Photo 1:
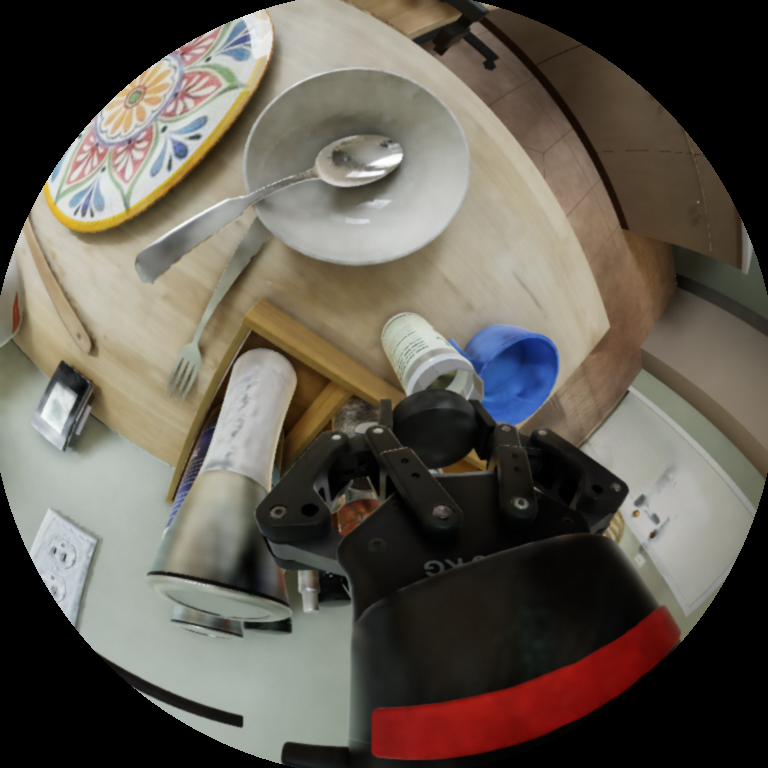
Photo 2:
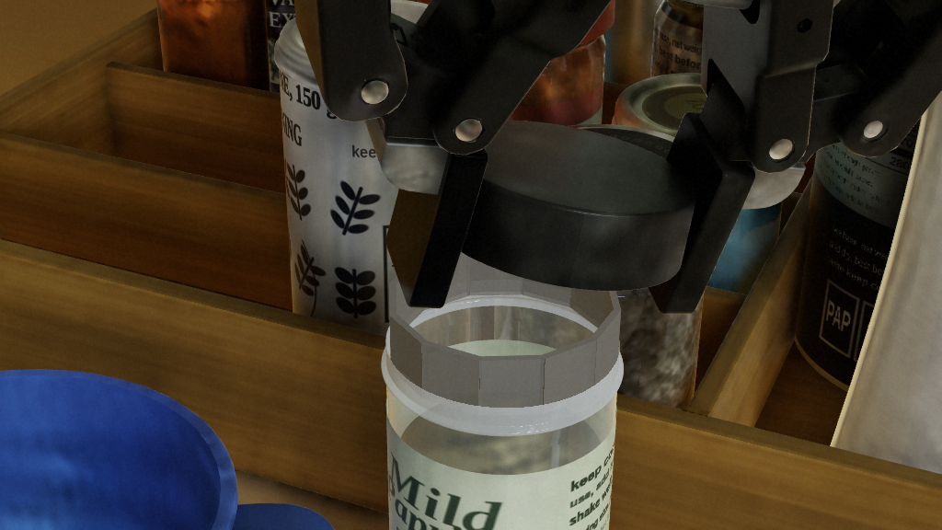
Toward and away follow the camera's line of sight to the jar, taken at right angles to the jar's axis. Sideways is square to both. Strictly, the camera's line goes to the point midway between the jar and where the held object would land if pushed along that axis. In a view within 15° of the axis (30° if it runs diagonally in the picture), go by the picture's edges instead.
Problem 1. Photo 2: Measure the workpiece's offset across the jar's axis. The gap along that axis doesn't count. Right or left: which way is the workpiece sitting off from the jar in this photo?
right
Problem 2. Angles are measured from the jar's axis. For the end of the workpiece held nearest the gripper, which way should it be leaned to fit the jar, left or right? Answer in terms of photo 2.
left
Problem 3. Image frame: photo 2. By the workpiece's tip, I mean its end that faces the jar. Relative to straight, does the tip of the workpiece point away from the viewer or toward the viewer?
toward
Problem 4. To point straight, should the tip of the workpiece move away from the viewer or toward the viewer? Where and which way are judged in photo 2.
away
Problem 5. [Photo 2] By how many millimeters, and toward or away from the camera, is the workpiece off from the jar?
15 mm away from the camera.
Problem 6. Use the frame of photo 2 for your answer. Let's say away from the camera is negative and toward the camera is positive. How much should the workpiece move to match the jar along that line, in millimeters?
+15 mm
